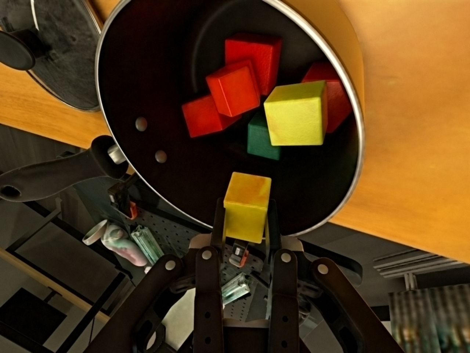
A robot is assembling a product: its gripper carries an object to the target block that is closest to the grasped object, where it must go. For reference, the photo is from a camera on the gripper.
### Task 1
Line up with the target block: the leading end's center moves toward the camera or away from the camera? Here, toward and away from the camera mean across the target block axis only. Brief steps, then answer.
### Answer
Leading end at (250, 193), target block at (263, 143)
Gap along the axis ≈ 51.9 mm
Pushed straight on, it lands at (269, 155)
Its miss has a component of 7.7 px away from the camera
Scale that way ≈ 0.89 px/mm
Offset = 7.7 / 0.89 = 8.7 mm
So: Toward
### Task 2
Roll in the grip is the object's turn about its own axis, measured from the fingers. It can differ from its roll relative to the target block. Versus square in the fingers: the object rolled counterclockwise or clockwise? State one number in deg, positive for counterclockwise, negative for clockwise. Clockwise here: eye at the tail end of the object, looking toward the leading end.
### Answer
-2
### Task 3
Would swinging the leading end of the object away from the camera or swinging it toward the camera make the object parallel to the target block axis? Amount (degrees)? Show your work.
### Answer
Leading end at (250, 193)
20 mm back along its center line: (245, 213)
If it were straight, that would be at (240, 212)
The difference has a component of 1.0 px toward the camera
At about 0.84 px/mm, that's 1.0 / 0.84 = 1.2 mm
Its tail end leans asin(1.2 / 20) = 3° that way, so its leading end points away from the camera
So: Toward, 3°
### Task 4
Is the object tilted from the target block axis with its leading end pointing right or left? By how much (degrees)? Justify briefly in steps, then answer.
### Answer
Leading end at (250, 193)
20 mm back along its center line: (245, 213)
If it were straight, that would be at (240, 212)
The difference has a component of 5.2 px right
At about 1.43 px/mm, that's 5.2 / 1.43 = 3.6 mm
Its tail end leans asin(3.6 / 20) = 10° that way, so its leading end points left
So: Left, 10°
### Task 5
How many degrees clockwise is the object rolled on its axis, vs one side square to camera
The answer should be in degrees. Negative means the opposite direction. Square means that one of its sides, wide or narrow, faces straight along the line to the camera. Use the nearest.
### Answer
-4
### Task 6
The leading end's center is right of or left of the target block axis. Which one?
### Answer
Right
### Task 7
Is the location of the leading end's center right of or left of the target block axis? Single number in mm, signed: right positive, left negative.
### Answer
9.9
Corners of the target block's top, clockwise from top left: (247, 123), (283, 131), (278, 161), (246, 153)
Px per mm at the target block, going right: 1.1
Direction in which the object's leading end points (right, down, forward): [0.20, -0.66, 0.72]
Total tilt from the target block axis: 11°
